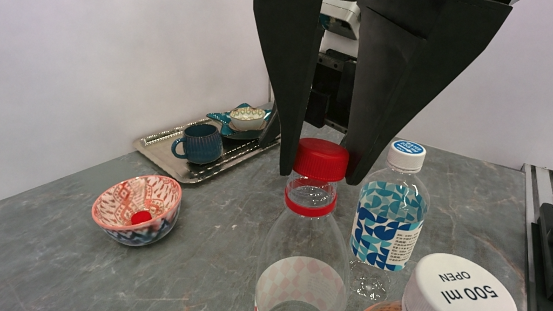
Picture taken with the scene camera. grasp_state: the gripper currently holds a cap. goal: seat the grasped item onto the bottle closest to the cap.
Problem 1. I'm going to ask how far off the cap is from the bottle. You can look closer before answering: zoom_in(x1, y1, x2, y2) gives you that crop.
zoom_in(280, 120, 380, 220)
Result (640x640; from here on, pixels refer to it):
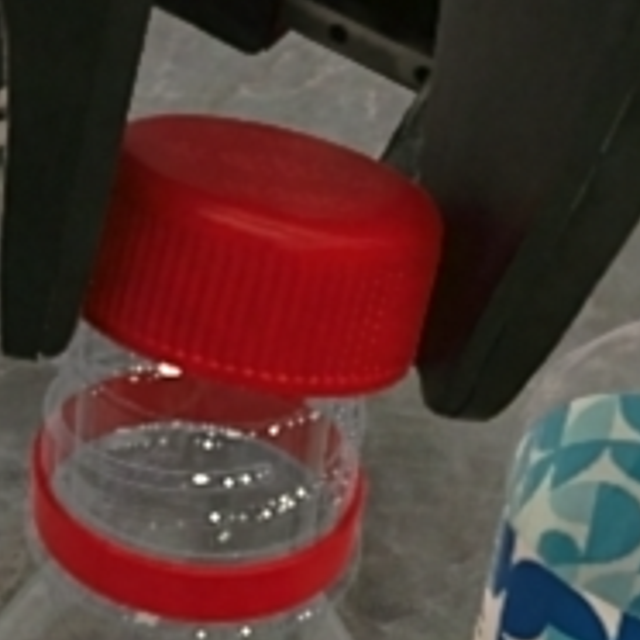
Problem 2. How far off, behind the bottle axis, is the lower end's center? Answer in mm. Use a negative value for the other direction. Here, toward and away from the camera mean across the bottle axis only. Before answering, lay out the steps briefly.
Lower end at [234, 314], bottle at [208, 346]
Gap along the axis ≈ 4.1 mm
Pushed straight on, it lands at [230, 356]
Its miss has a component of 8.2 px toward the viewer
Scale that way ≈ 6.78 px/mm
Offset = 8.2 / 6.78 = 1.2 mm
Final answer: -1.2
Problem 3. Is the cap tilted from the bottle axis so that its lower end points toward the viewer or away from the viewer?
Toward
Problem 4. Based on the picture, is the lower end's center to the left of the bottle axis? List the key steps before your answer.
Lower end at [234, 314], bottle at [208, 346]
Gap along the axis ≈ 4.1 mm
Pushed straight on, it lands at [230, 356]
Its miss has a component of 22.5 px to the right
Scale that way ≈ 12.36 px/mm
Offset = 22.5 / 12.36 = 1.8 mm
Final answer: No
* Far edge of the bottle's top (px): [217, 270]
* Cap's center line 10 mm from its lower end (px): [263, 198]
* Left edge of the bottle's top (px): [61, 329]
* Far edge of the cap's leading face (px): [235, 254]
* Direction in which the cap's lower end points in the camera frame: [-0.17, 0.92, 0.35]
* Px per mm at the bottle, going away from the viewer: 6.7
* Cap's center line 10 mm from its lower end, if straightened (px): [246, 204]
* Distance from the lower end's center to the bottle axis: 2.2 mm
